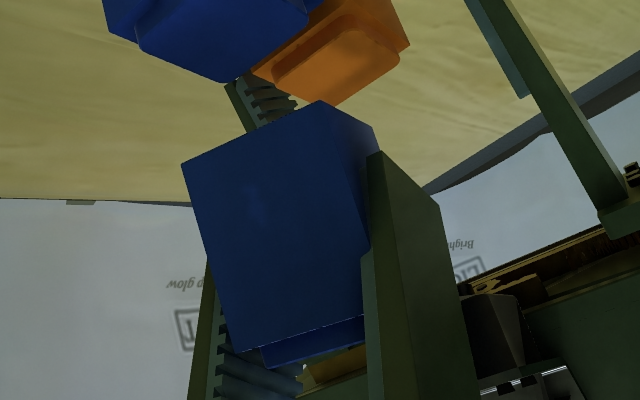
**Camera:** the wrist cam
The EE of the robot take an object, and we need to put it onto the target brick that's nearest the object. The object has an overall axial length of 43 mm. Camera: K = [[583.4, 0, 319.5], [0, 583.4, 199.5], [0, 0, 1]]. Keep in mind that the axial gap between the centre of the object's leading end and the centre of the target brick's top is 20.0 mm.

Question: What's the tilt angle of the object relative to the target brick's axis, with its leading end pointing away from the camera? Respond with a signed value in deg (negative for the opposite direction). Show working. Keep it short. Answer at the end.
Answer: If it were straight, the object would be seen about 64° from end-on
It's seen about 74° from end-on
Its rear end leans 74 - 64 = 10° further from the camera, so its leading end points nearer to the camera
So: -10

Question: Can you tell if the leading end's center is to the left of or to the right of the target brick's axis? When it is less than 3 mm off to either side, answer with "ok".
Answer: Right

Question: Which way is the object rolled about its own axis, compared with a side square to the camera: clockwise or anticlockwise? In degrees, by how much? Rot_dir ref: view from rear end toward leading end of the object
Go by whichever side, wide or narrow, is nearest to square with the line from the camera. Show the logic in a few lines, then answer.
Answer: Across its leading end, its midline runs from [221, 170] to [349, 114]
Square to the camera, that would run from [211, 166] to [353, 120]
So it's rolled about 22° anticlockwise
So: Anticlockwise, 22°

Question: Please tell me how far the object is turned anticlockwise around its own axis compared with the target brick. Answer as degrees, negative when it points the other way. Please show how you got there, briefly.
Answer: Across its leading end, its midline runs from [221, 170] to [349, 114]
Matched to the target brick, that would run from [228, 171] to [344, 112]
So it's rolled about 9° clockwise
So: -9

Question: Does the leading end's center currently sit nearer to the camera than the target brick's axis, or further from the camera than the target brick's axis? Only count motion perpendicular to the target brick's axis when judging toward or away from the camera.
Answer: Further

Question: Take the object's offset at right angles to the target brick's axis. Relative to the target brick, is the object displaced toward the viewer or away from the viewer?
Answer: Away from the viewer
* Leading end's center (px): [282, 143]
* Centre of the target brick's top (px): [227, 34]
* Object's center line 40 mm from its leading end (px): [341, 324]
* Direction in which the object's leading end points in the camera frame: [-0.31, -0.94, 0.16]
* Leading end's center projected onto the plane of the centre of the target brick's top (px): [258, 67]
